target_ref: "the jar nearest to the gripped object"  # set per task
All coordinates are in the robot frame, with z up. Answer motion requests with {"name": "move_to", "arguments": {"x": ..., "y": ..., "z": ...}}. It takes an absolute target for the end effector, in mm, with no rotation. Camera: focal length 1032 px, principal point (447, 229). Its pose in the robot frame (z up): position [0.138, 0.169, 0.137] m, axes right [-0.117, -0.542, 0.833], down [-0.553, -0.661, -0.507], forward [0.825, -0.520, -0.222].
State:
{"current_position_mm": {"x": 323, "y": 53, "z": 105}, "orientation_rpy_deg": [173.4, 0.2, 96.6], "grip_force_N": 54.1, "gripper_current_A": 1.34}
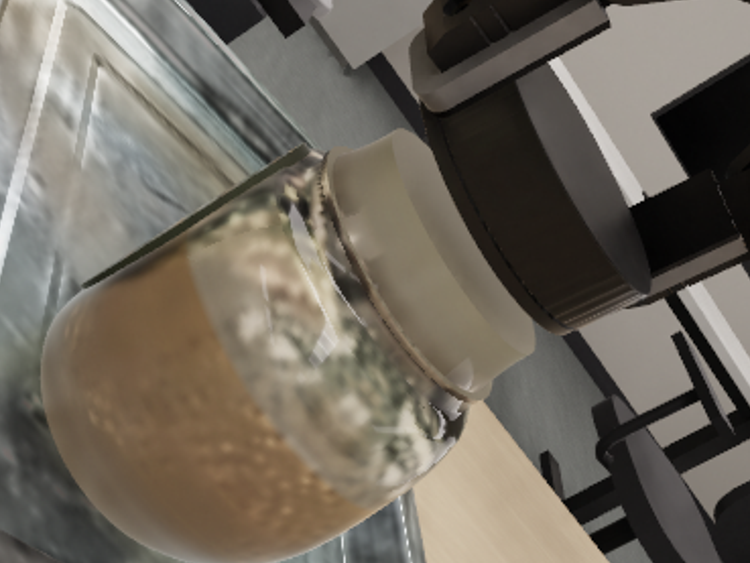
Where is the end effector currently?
{"x": 323, "y": 53, "z": 105}
